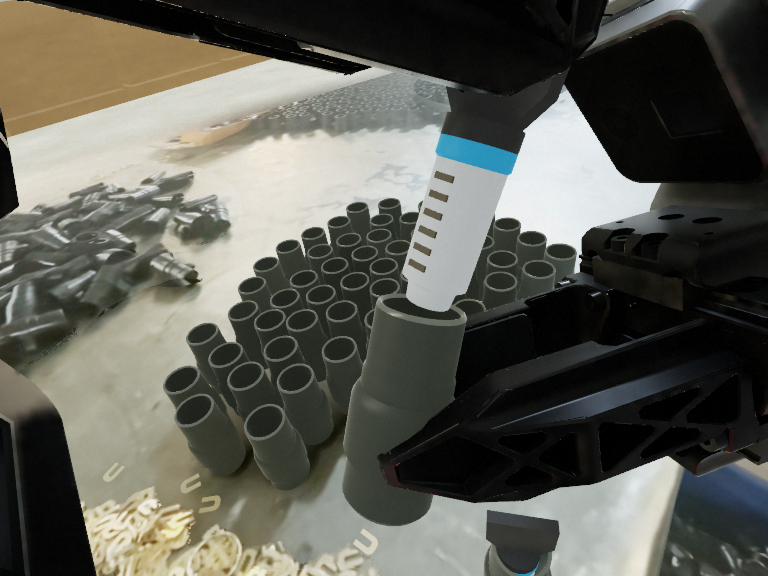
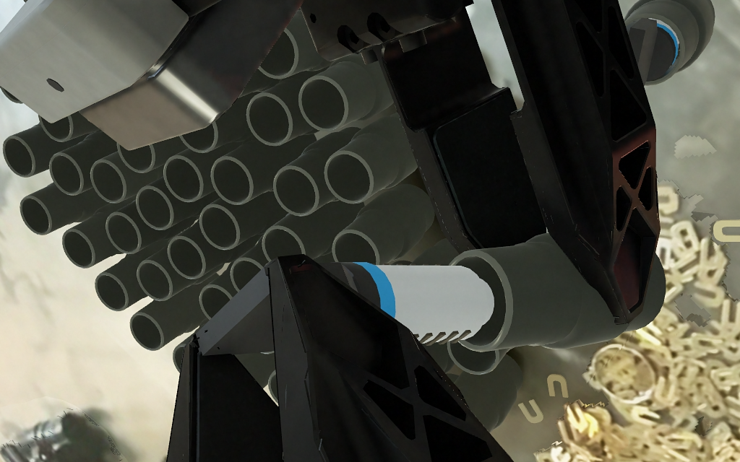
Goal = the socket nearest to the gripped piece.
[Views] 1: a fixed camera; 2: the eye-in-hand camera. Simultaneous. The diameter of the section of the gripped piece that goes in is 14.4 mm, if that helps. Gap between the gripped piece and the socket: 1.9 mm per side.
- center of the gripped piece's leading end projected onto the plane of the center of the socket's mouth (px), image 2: (481, 301)
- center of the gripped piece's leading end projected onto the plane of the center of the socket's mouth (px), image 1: (426, 309)
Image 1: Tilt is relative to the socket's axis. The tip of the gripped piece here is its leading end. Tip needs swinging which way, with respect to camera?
Toward the camera.
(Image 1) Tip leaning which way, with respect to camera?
Away from the camera.
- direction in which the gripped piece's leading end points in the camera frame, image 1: [-0.26, 0.91, 0.33]
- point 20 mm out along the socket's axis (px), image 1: (438, 218)
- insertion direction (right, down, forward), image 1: [-0.16, 0.96, 0.22]
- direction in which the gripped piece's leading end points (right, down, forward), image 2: [0.72, 0.03, 0.69]
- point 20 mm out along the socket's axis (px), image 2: (394, 311)
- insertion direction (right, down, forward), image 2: [0.81, -0.05, 0.58]
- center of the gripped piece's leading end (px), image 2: (474, 302)
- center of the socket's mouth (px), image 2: (472, 301)
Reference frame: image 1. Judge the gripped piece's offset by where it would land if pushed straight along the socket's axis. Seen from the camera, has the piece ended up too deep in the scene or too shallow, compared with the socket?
Too shallow
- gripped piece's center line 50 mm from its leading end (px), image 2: (275, 310)
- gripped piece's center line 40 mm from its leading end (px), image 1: (489, 112)
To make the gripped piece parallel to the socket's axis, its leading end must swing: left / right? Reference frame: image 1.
right
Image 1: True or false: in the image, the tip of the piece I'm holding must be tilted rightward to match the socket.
True
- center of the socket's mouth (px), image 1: (421, 306)
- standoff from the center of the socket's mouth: 2 mm
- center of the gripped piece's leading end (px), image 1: (427, 301)
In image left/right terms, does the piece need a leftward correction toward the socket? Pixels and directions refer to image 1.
Yes
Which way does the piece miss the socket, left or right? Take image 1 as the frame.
right
